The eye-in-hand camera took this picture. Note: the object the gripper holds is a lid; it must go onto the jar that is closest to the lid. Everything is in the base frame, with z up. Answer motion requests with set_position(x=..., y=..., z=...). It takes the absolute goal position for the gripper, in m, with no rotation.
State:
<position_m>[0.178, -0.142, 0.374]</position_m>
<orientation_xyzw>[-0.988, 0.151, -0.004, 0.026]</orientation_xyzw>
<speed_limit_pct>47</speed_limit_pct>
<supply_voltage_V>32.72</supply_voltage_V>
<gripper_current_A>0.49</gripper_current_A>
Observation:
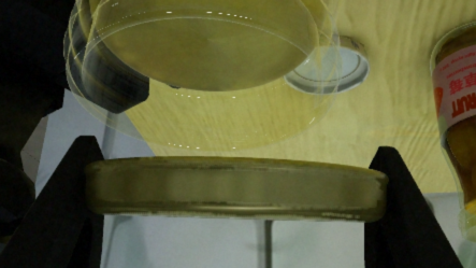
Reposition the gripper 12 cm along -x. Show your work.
Now at [0.178, -0.142, 0.374]
Move by [-0.120, 0.000, 0.000]
x: 0.178 - 0.120 = 0.058
y: -0.142 + 0.000 = -0.142
z: 0.374 + 0.000 = 0.374
=> set_position(x=0.058, y=-0.142, z=0.374)

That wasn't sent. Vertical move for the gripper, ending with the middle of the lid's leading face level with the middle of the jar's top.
set_position(x=0.178, y=-0.142, z=0.362)
